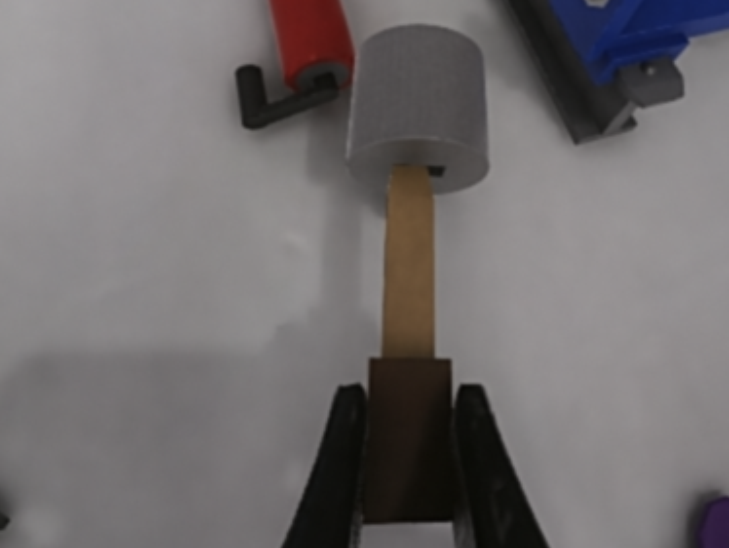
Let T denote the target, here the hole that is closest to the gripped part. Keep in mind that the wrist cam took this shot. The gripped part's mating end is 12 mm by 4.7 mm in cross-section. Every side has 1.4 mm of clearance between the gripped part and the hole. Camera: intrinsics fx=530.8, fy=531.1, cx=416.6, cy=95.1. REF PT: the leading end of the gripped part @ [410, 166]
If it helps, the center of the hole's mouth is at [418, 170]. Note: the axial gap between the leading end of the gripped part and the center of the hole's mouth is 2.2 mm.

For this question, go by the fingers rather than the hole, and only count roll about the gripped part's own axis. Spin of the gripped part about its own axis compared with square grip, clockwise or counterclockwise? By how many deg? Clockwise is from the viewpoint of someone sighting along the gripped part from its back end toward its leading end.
6° clockwise
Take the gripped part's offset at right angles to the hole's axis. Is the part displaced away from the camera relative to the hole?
No
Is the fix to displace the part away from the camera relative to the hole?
Yes
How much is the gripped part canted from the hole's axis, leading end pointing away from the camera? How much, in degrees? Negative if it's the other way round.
-5
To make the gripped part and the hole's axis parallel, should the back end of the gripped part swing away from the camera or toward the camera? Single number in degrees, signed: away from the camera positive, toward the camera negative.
-5
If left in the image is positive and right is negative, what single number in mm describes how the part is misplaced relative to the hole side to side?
+2.2 mm
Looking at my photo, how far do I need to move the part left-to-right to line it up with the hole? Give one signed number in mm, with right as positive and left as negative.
+2.2 mm
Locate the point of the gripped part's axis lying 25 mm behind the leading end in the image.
[408, 264]
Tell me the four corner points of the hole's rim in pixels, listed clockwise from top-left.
[392, 163], [446, 166], [442, 176], [391, 174]
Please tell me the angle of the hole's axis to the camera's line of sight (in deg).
67
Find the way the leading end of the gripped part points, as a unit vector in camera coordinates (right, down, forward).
[0.01, -0.90, 0.45]
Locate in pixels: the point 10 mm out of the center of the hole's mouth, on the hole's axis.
[417, 205]
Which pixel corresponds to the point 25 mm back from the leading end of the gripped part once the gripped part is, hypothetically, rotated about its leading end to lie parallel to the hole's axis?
[407, 262]
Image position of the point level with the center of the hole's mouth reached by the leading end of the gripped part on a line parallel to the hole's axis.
[410, 158]
